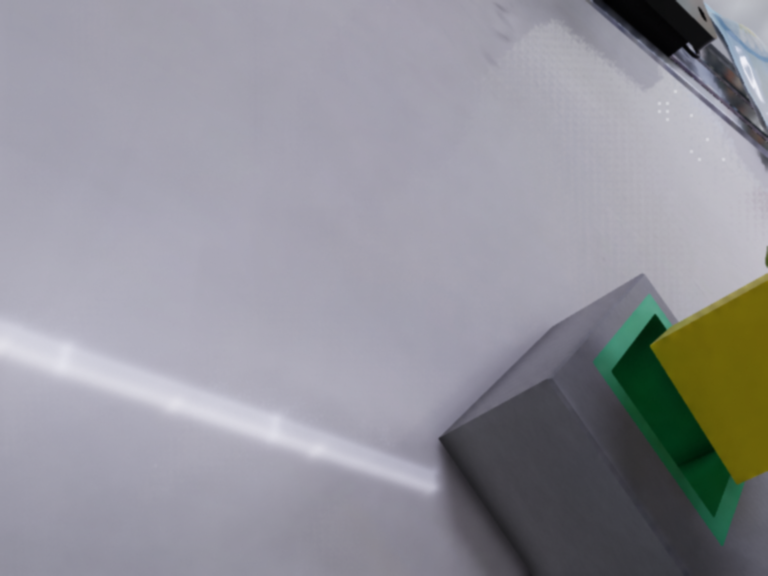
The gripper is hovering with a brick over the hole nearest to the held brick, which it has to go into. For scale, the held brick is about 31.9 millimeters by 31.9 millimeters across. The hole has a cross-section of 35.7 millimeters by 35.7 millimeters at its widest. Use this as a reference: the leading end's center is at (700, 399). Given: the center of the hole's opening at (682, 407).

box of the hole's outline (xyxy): [610, 313, 744, 518]
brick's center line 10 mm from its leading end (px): (742, 377)
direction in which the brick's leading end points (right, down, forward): [-0.75, 0.51, 0.41]
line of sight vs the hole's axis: 66°
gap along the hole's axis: 0.0037 m
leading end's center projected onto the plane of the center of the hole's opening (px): (685, 405)
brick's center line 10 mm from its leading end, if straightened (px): (741, 379)
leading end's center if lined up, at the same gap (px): (696, 400)
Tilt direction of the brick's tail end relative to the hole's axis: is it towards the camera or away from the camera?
away
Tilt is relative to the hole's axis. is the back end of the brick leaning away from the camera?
yes
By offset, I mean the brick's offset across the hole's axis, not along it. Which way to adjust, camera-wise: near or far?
Near.
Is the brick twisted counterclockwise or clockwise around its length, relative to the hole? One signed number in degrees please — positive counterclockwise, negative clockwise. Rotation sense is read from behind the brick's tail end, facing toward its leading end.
-8
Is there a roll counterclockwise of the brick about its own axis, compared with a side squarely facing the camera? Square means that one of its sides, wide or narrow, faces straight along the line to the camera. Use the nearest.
yes
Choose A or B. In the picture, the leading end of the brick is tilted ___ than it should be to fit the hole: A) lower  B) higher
A
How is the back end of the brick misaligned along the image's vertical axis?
Tilted up
